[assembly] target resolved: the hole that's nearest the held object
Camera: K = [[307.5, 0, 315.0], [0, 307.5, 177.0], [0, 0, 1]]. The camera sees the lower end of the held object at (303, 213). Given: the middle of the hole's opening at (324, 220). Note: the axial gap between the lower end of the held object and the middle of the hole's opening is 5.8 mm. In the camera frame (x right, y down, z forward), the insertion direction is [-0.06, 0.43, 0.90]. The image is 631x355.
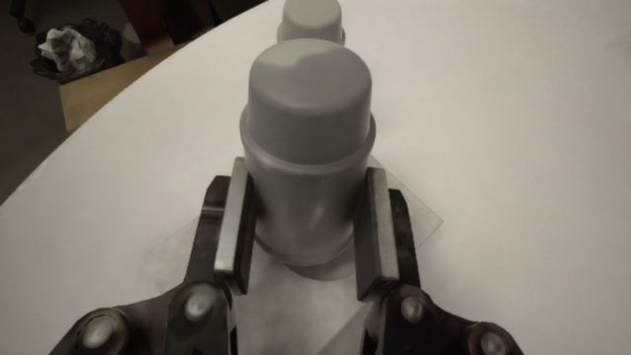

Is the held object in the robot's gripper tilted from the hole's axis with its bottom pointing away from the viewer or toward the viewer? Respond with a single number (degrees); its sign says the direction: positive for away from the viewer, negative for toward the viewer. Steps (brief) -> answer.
Bottom at (303, 213)
50 mm back along its center line: (310, 125)
If it were straight, that would be at (307, 151)
The difference has a component of 28.0 px away from the viewer
At about 3.11 px/mm, that's 28.0 / 3.11 = 9.0 mm
Its tail end leans asin(9.0 / 50) = 10° that way, so its bottom points toward the viewer
Final answer: -10
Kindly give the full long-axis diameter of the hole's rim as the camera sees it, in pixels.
117 px
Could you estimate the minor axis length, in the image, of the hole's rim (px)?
111 px
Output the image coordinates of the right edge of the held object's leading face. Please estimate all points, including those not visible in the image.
(357, 222)
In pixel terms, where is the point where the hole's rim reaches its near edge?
(315, 280)
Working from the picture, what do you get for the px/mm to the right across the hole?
2.3
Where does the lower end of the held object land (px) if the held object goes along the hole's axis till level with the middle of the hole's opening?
(302, 218)
